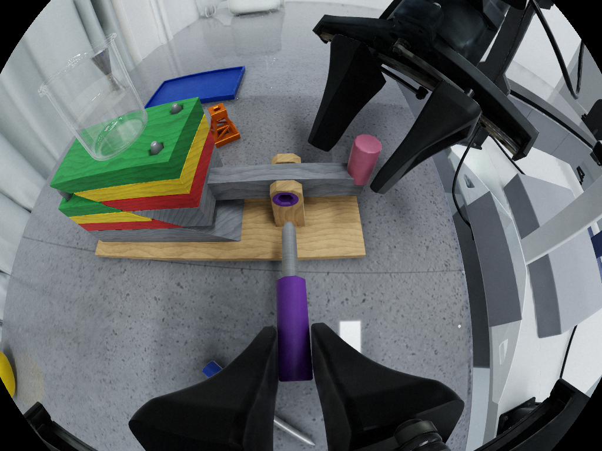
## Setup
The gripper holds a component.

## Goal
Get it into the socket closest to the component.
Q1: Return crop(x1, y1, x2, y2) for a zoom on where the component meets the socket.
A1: crop(200, 170, 340, 310)
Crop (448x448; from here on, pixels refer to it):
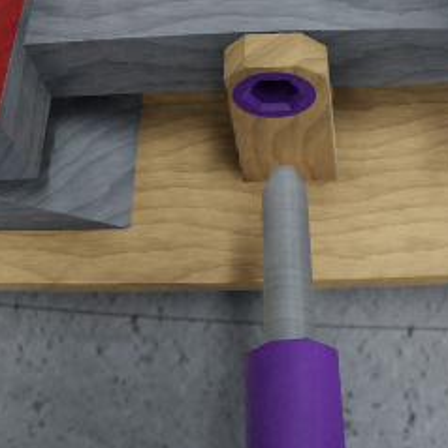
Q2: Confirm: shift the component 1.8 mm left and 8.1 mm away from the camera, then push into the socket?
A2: Not yet. Tilt the component's rear end 11 degrees away from the camera, pivoting on its leading end. Then make that move, and push it straight in.
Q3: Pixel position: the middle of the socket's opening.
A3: [274, 94]
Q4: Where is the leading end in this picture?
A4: [283, 171]
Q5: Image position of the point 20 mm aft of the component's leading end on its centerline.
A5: [287, 266]
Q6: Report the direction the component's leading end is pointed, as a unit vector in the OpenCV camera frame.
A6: [-0.06, -0.79, 0.61]
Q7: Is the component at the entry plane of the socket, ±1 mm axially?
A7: no
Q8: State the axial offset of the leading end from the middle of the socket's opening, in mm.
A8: 21.7 mm
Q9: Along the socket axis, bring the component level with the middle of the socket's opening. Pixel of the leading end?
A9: [283, 72]
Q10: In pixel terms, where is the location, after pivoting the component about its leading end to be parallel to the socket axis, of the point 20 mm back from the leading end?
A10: [285, 276]
